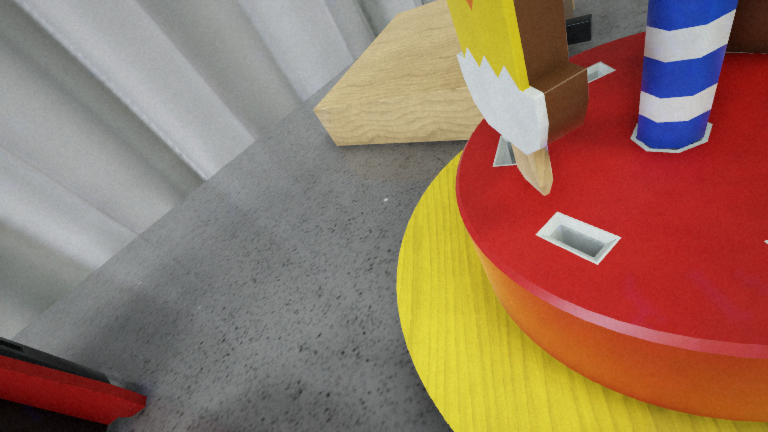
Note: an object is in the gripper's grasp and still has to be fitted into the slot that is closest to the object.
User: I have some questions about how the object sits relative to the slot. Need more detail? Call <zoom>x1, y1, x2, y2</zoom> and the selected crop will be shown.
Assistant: <zoom>400, 30, 690, 320</zoom>
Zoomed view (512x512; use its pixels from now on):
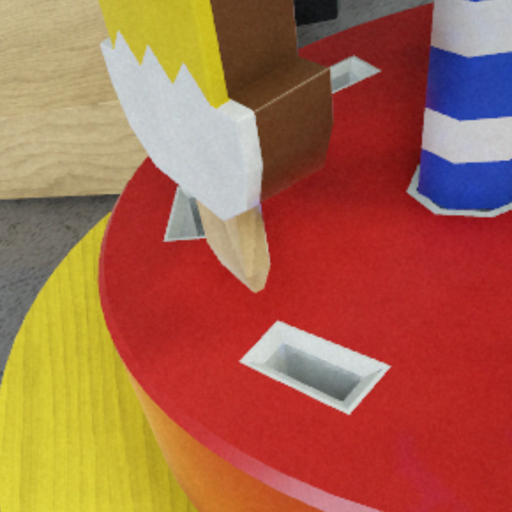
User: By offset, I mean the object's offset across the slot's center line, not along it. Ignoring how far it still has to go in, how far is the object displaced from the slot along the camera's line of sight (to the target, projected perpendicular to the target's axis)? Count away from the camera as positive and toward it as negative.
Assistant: +8 mm
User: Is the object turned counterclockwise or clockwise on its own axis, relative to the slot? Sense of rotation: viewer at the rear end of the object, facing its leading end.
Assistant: clockwise
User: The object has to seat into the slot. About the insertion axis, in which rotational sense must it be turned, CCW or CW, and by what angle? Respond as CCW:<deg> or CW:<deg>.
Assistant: CCW:21
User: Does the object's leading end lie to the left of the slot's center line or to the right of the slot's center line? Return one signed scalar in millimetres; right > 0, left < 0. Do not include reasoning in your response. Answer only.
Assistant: -6
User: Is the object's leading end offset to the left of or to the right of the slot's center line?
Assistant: left
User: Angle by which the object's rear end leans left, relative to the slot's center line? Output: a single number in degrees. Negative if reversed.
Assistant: 1
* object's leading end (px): [242, 275]
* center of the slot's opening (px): [310, 363]
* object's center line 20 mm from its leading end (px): [213, 142]
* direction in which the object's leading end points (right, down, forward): [0.44, 0.63, 0.64]
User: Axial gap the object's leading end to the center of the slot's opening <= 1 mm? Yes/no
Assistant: no
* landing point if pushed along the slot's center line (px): [251, 322]
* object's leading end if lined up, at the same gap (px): [305, 315]
